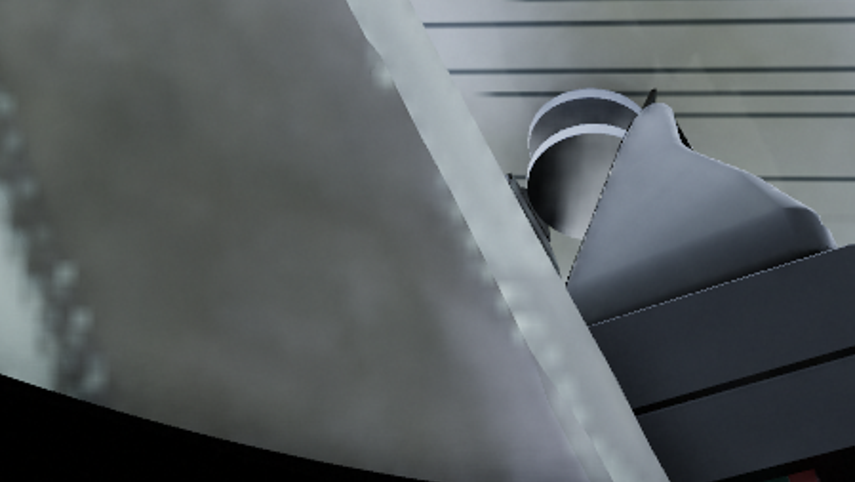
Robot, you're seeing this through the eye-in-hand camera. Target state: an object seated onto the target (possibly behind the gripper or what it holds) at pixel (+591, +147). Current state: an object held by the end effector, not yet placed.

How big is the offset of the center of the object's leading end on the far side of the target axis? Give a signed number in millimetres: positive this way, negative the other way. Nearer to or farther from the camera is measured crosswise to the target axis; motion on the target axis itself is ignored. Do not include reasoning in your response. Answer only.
-2
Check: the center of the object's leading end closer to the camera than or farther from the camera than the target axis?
Closer
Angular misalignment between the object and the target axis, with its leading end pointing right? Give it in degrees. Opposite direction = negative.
0
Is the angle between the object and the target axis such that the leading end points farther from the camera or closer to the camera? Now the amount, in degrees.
5° farther
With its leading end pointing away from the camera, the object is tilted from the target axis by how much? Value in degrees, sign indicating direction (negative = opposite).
5
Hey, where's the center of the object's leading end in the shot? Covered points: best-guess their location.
(594, 176)
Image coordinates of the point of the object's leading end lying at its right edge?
(660, 177)
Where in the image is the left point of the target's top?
(527, 146)
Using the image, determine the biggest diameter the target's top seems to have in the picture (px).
126
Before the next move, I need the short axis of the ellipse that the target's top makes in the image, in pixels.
96
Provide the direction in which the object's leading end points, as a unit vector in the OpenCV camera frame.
[0.07, -0.56, 0.83]
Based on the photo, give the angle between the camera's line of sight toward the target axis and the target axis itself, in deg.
39
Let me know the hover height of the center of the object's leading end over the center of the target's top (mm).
10
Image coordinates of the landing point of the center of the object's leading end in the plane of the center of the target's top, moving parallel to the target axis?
(595, 135)
